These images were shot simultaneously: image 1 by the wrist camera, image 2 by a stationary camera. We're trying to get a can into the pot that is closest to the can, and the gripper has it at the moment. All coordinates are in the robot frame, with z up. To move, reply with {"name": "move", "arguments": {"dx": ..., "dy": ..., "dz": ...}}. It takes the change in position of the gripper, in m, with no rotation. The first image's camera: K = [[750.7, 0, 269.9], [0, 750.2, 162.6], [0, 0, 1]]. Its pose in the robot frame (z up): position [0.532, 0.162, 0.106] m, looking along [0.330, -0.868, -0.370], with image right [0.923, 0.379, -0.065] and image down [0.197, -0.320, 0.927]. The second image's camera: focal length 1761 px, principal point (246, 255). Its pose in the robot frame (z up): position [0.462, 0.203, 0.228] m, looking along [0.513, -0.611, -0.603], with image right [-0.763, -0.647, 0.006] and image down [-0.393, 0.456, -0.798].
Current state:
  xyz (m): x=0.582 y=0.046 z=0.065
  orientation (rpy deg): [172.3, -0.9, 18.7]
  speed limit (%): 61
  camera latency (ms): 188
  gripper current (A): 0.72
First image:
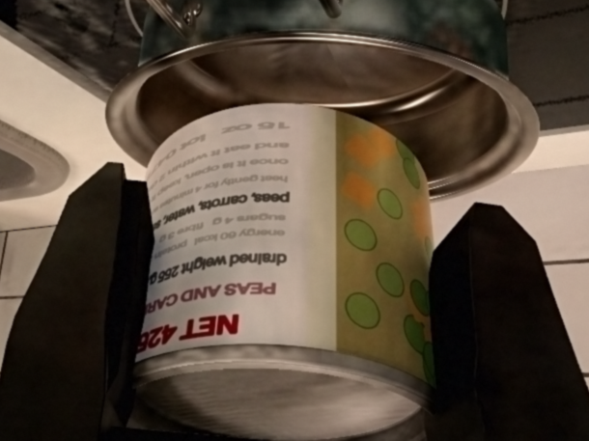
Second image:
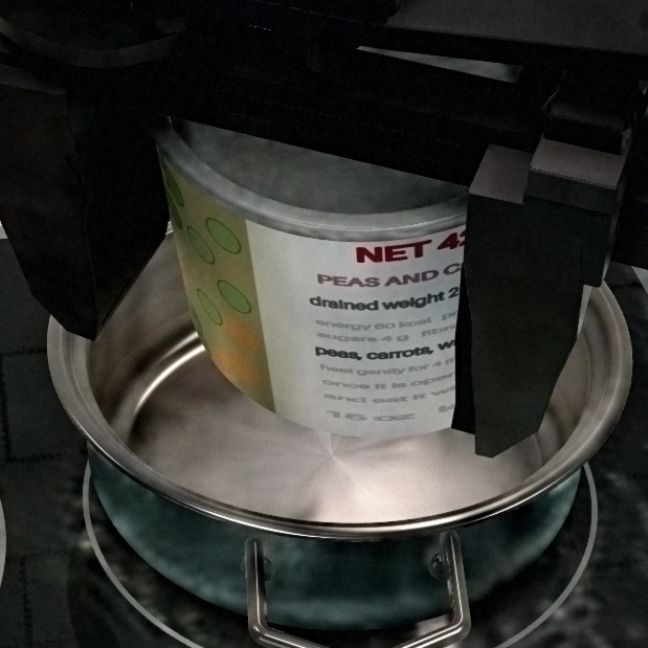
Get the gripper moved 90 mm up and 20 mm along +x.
{"name": "move", "arguments": {"dx": 0.020, "dy": 0.000, "dz": 0.090}}
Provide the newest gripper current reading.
0.72 A
